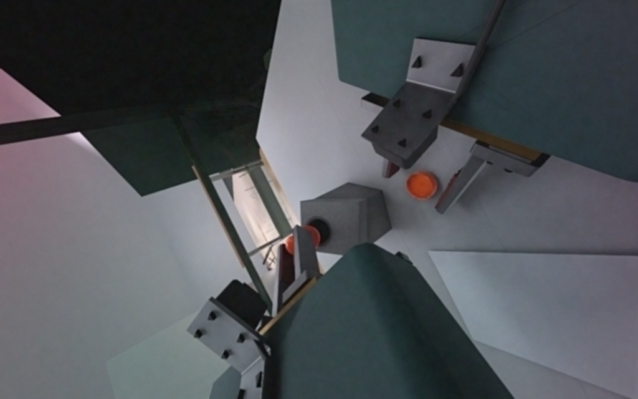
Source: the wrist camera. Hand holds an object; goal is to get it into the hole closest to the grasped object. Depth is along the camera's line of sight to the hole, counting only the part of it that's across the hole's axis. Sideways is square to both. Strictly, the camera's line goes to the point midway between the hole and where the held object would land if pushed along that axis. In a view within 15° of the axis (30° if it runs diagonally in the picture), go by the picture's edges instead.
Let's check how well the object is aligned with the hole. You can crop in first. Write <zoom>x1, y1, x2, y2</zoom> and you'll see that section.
<zoom>270, 190, 370, 290</zoom>
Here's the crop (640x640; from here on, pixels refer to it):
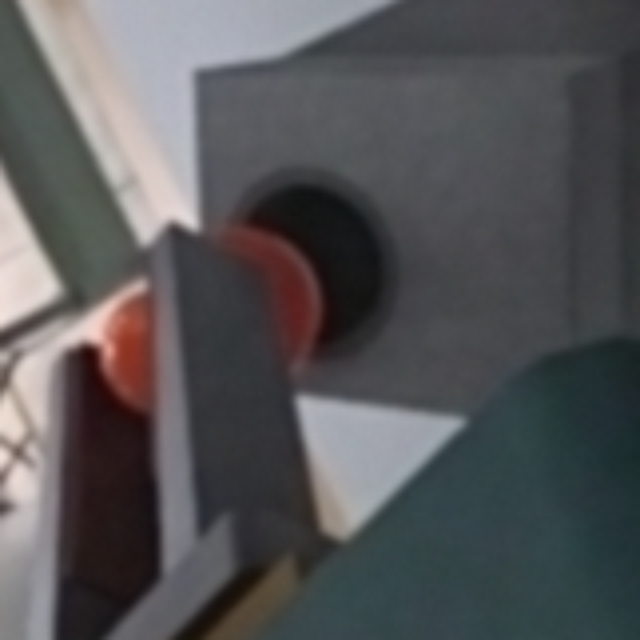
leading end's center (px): (262, 298)
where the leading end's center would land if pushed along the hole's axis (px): (271, 294)

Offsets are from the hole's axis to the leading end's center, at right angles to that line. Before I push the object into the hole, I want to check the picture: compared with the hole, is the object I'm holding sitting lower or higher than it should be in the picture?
lower

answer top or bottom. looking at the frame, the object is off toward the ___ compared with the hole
bottom
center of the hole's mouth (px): (308, 264)

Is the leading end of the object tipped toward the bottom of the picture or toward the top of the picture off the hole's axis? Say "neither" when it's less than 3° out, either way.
neither
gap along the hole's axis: 0.0030 m
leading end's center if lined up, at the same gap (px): (300, 268)
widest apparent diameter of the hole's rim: 164 px
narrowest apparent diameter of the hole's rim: 140 px
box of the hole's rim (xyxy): [238, 183, 382, 344]

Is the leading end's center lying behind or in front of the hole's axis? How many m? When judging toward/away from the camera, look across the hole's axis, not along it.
behind, 0.0091 m

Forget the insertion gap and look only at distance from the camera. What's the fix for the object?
Move it toward the camera.
